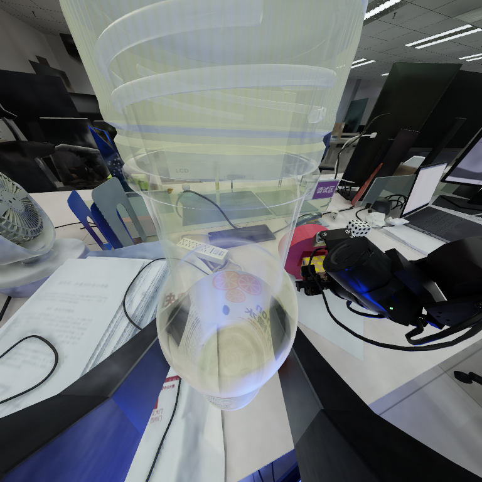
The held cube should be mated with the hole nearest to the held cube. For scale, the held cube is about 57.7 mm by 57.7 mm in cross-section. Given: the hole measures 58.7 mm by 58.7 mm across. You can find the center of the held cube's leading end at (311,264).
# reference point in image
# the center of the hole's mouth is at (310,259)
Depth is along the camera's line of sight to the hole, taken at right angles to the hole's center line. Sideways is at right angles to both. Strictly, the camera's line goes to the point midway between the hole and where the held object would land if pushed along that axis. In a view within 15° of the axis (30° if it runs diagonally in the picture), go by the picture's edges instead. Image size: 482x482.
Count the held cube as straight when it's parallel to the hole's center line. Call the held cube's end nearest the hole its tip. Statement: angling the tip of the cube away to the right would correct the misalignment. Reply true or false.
true

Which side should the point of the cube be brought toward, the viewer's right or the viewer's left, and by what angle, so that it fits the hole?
The viewer's right, 10°

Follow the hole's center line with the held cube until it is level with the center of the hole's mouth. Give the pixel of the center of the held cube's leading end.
(310,262)

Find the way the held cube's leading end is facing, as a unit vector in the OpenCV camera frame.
[-0.09, -0.49, 0.87]

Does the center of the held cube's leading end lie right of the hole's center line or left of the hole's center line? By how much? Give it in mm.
Hard to tell from this view: somewhere between 9.0 mm left and 2.0 mm right. A closer look or another angle would help.

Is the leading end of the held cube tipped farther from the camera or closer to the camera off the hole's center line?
farther

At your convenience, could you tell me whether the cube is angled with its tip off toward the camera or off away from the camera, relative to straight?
Away

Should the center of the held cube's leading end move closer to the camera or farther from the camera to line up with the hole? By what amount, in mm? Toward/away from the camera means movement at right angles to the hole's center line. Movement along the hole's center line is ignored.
Unclear from this view: probably between 13.0 mm closer and 4.0 mm farther. I'd look again from closer, or from another side.

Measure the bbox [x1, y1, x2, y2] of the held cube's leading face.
[299, 254, 324, 274]

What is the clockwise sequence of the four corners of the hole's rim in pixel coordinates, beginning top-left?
(303,251), (326,251), (317,266), (296,266)
